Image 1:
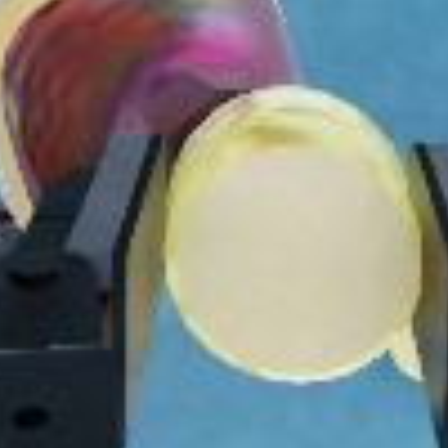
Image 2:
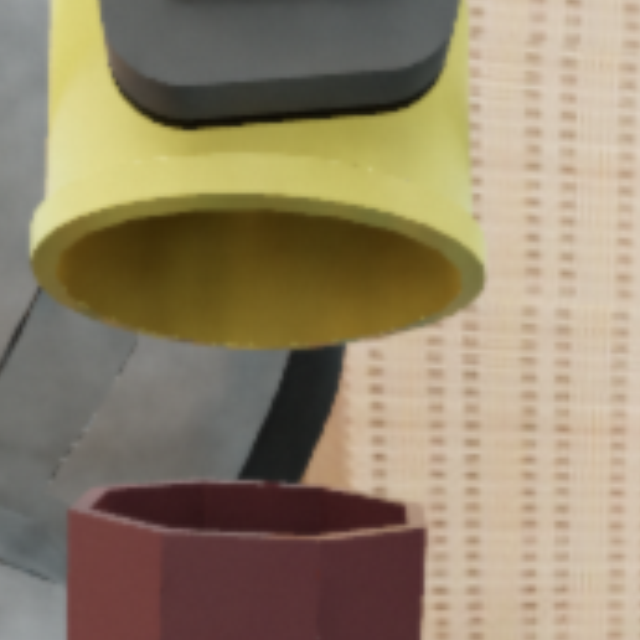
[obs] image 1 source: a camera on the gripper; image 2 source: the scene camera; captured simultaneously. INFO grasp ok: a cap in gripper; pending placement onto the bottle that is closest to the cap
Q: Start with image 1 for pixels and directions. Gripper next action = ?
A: Tilt the cap's tail end 21° right, pivoting on its leading end. Then guide it straight on.
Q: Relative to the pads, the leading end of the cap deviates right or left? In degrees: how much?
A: 0°
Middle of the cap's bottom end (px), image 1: (287, 204)
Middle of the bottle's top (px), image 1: (244, 175)
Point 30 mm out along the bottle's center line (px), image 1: (322, 234)
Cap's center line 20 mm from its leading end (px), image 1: (289, 252)
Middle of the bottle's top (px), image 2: (254, 505)
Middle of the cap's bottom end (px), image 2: (261, 288)
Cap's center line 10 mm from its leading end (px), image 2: (262, 156)
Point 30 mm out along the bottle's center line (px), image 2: (266, 88)
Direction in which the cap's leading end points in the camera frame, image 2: [0.01, 0.99, -0.12]
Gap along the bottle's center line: 16.1 mm
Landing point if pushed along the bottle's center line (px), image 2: (255, 506)
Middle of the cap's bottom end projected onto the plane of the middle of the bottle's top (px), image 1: (249, 175)
